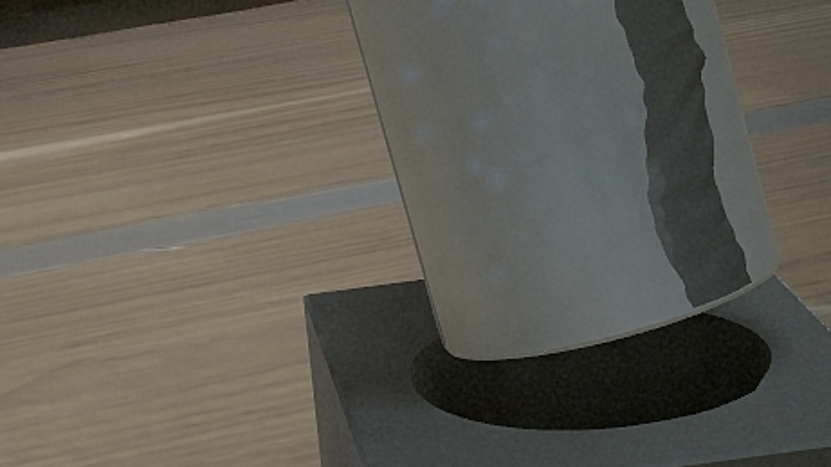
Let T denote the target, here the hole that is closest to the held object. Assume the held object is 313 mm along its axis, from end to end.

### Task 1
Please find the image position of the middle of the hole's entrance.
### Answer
[588, 363]

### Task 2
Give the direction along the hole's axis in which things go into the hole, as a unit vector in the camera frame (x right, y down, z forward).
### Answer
[0.12, 0.93, 0.34]

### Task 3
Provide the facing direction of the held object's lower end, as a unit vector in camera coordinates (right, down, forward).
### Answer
[0.29, 0.94, 0.17]

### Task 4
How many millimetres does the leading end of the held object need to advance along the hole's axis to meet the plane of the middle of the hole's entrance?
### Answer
7 mm

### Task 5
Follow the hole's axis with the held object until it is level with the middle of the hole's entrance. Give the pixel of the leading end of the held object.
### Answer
[611, 360]

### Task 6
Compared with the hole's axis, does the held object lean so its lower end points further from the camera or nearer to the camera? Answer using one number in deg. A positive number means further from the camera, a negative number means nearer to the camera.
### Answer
-7.7

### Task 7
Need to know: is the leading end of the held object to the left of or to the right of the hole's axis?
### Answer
right

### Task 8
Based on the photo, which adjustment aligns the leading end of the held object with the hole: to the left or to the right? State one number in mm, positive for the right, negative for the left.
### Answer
-3

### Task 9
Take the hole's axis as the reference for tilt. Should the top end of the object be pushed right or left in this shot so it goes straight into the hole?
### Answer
Right.

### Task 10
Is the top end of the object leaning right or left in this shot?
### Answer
Left.

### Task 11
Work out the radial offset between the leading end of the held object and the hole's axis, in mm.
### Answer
3
